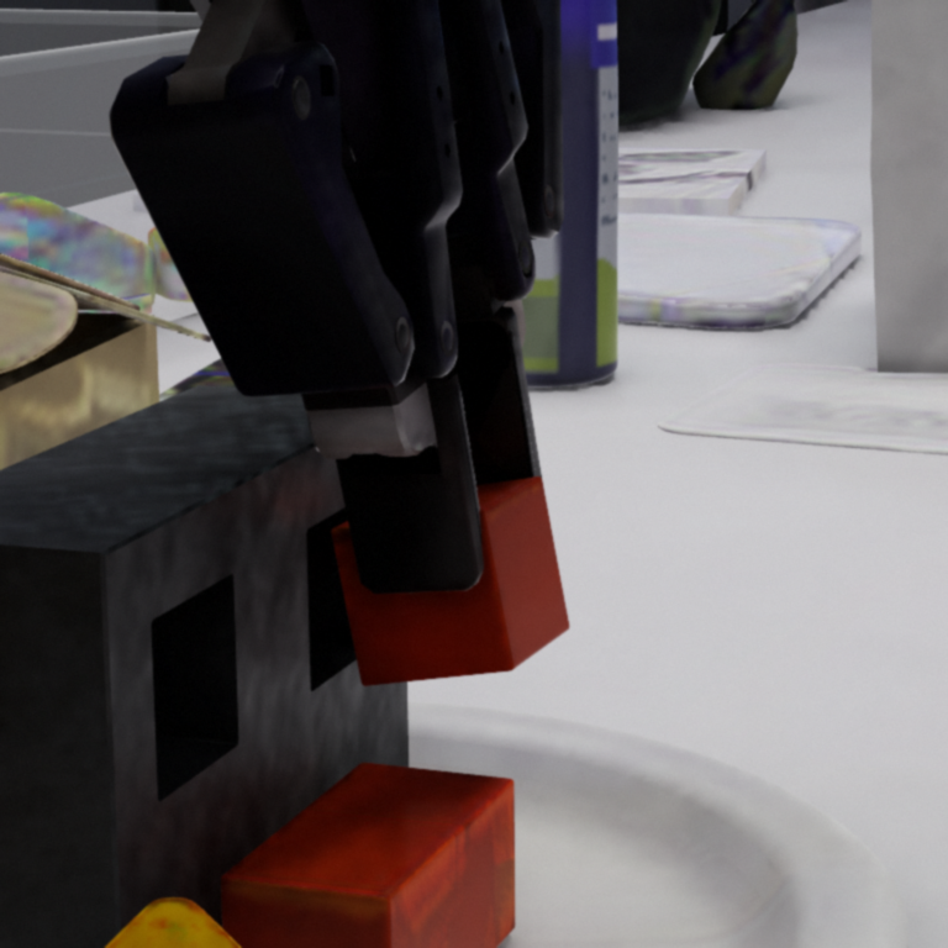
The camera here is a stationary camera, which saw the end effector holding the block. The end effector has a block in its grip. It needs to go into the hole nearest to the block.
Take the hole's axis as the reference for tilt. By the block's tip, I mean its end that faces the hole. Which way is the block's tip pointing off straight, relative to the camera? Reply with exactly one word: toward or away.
away

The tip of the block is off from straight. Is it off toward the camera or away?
away

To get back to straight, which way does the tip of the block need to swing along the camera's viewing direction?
Toward the camera

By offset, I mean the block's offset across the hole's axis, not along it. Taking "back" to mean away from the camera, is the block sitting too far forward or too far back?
too far forward

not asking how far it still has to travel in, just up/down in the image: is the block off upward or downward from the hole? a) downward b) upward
b

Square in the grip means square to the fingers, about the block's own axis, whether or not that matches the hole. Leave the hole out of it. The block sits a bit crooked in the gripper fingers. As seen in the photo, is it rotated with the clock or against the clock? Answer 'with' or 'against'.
with

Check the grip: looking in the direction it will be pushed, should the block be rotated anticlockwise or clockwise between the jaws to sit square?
It should be rotated anticlockwise between the jaws.

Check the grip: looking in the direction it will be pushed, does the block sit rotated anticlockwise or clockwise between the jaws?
It sits rotated clockwise between the jaws.

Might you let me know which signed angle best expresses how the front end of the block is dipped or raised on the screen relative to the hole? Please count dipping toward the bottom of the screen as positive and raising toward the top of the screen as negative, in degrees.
+10°
